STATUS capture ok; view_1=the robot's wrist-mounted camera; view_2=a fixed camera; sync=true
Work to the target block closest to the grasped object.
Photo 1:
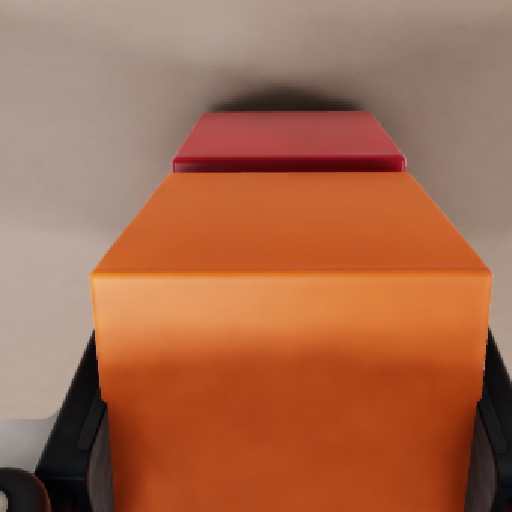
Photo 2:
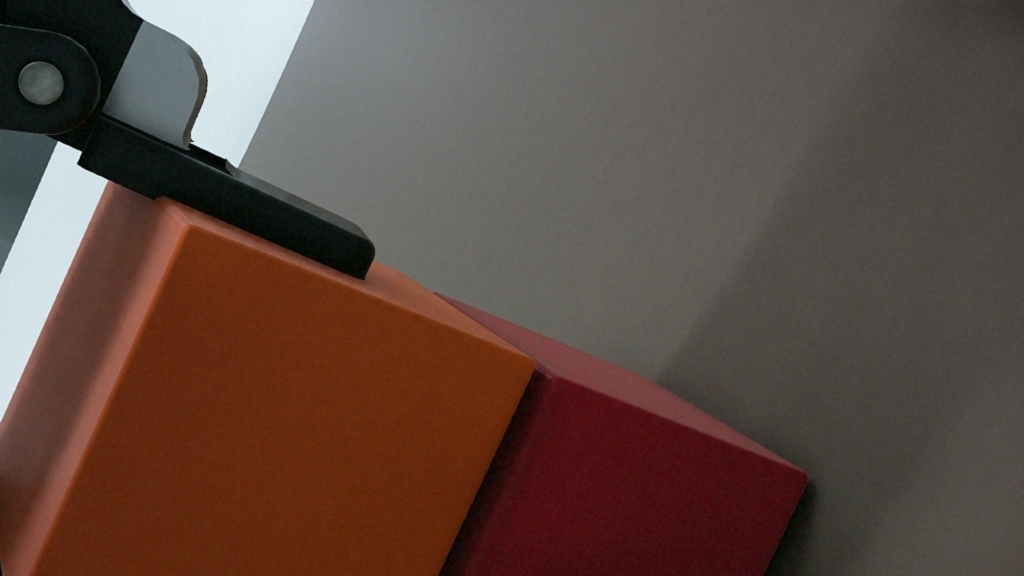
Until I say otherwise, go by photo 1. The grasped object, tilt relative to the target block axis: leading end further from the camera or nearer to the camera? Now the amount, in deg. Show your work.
If it were straight, the grasped object would be seen about 28° from end-on
It's seen about 25° from end-on
Its rear end leans 28 - 25 = 3° nearer to the camera, so its leading end points further from the camera
Answer: Further, 3°

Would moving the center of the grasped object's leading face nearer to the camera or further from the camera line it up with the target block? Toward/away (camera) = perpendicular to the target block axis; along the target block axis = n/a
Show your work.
Photo 1: leading end at (289, 283), target block at (289, 265)
Photo 2: leading end at (394, 460), target block at (415, 473)
Let g be the gap along the axis, d the offset away from photo 1's camera, and s the offset to the right in photo 1
s ≈ -0.2 mm
In photo 1 it looks 3.9 mm out along the axis: 0.44 g + 0.9 d = 3.9
In photo 2 it looks 3.7 mm out along the axis: 0.89 g + 0.44 d + 0.1 s = 3.7
Solving: g = 2.7 mm, d = 3.0 mm
Answer: Nearer

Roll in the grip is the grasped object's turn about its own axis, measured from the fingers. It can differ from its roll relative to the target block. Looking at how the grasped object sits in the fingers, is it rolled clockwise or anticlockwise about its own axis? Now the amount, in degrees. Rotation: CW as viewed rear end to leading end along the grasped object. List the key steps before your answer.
Across its leading end, its midline runs from (173, 283) to (404, 282)
Square in the fingers, that would run from (173, 281) to (404, 285)
So it's rolled about 1° anticlockwise
Answer: Anticlockwise, 1°

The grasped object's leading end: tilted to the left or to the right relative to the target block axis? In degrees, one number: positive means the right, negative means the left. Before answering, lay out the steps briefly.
Leading end at (289, 283)
30 mm back along its center line: (290, 362)
If it were straight, that would be at (292, 370)
The difference has a component of 1.5 px to the left
At about 6.13 px/mm, that's 1.5 / 6.13 = 0.2 mm
Its rear end leans asin(0.2 / 30) = 0° that way
Answer: 0
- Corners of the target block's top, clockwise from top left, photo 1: (169, 157), (408, 155), (396, 360), (183, 362)
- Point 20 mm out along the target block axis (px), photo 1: (291, 313)
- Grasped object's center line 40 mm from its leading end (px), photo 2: (138, 380)
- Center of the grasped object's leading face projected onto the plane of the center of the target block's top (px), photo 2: (409, 465)
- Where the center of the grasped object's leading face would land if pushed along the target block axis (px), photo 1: (289, 277)
